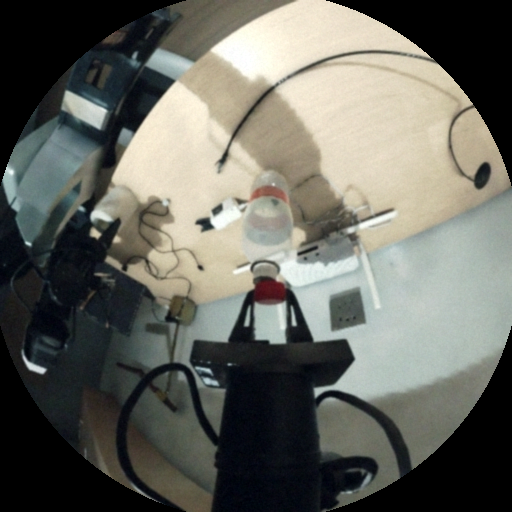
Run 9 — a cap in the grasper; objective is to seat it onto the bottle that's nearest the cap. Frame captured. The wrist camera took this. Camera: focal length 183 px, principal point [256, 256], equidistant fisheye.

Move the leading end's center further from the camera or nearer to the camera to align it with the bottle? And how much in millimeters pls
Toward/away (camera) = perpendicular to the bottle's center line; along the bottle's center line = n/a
2.2 mm further
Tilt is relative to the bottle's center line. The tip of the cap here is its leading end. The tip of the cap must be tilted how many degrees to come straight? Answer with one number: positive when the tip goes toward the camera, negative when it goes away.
-11°
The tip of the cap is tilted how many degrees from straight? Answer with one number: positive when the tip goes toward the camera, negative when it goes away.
+11°
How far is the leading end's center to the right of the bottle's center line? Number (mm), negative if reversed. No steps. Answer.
5.5
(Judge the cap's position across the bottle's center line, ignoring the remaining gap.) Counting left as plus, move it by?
5.5 mm
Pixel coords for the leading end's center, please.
[269, 285]
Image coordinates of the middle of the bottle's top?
[264, 282]
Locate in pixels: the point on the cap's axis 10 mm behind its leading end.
[270, 295]
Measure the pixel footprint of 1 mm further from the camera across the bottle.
0.5
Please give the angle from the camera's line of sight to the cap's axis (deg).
72
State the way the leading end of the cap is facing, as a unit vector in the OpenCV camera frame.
[0.00, -0.89, 0.46]
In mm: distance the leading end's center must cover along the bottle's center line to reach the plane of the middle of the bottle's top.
5.1 mm
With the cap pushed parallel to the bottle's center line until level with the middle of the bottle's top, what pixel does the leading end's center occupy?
[270, 281]
